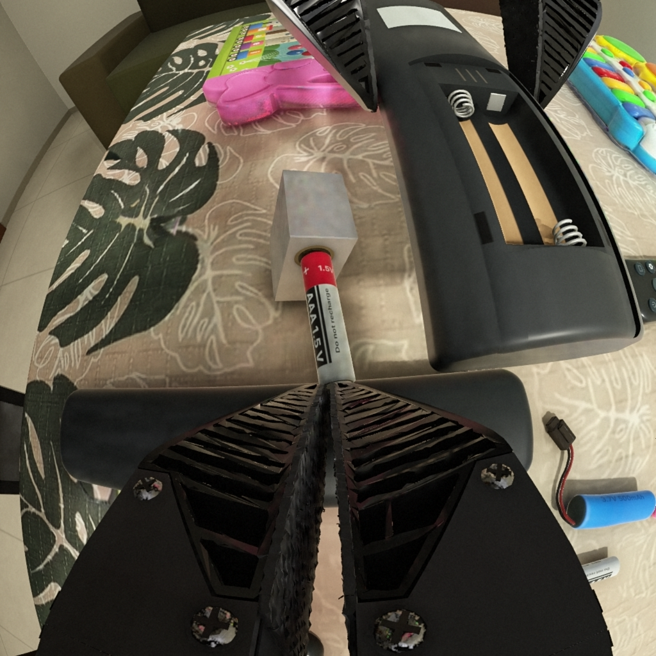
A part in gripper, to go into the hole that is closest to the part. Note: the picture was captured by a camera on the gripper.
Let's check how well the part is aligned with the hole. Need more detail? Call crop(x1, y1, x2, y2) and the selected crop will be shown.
crop(250, 200, 400, 350)
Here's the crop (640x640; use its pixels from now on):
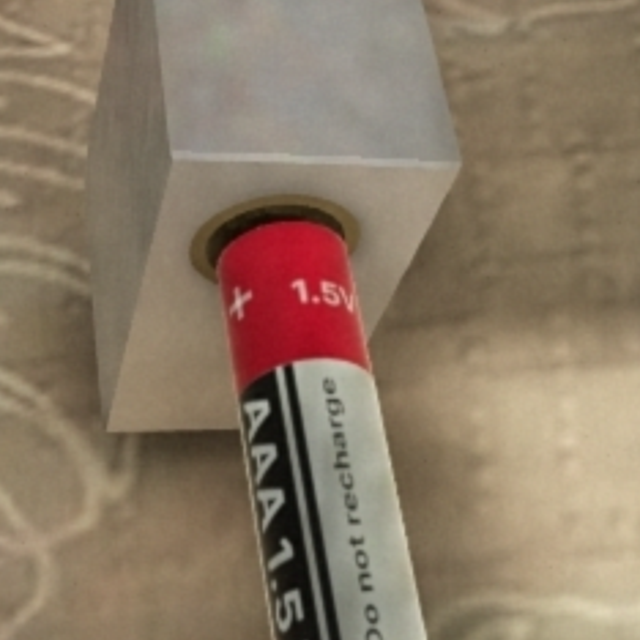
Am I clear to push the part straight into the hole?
No. Tilt the part's rear end 4 deg away from the camera, pivoting on its leading end. Move the part 2.5 mm away from the camera. Then slide it straight in.
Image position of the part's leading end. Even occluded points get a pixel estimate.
(279, 246)
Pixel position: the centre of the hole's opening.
(275, 245)
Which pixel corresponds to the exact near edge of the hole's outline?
(268, 205)
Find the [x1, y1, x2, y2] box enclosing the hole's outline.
[205, 204, 343, 282]
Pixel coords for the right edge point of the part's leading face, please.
(342, 236)
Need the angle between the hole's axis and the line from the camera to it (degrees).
57 deg
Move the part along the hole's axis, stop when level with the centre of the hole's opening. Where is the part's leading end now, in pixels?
(276, 227)
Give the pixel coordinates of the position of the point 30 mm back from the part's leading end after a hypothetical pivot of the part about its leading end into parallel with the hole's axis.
(335, 603)
